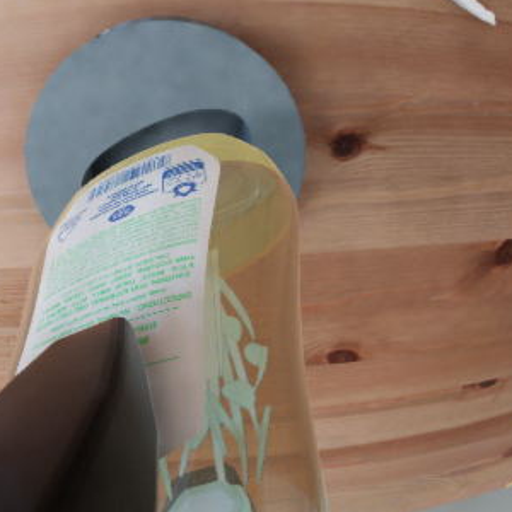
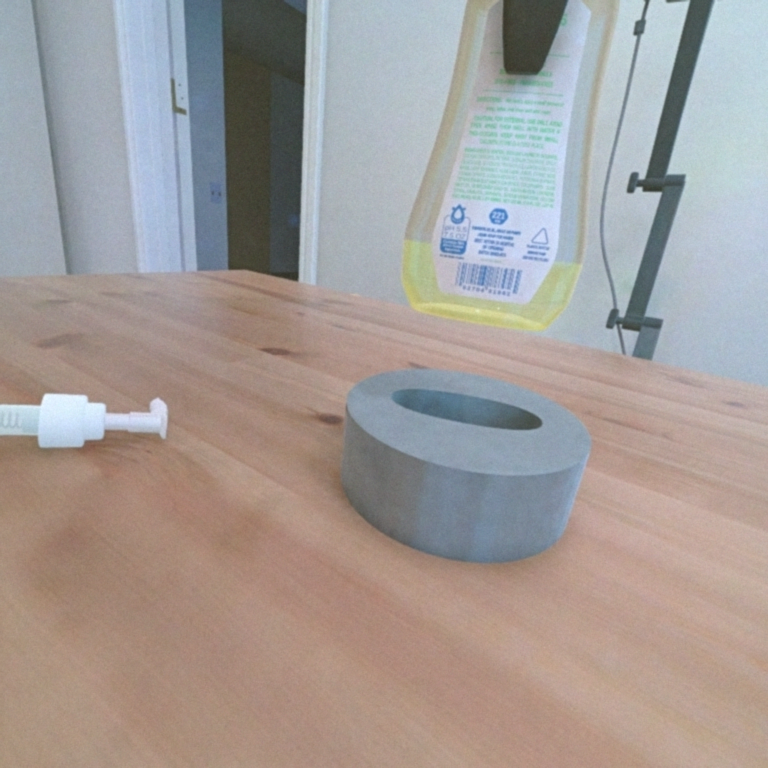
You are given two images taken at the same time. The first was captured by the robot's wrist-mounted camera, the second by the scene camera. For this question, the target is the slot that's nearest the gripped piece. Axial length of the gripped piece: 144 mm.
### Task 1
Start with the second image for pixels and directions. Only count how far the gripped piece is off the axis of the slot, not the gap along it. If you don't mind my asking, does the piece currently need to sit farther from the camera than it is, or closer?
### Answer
farther

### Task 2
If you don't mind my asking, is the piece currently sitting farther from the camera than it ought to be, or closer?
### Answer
closer

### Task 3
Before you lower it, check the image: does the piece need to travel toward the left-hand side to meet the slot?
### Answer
No

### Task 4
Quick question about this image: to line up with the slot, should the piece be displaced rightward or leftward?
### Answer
It should be displaced rightward.
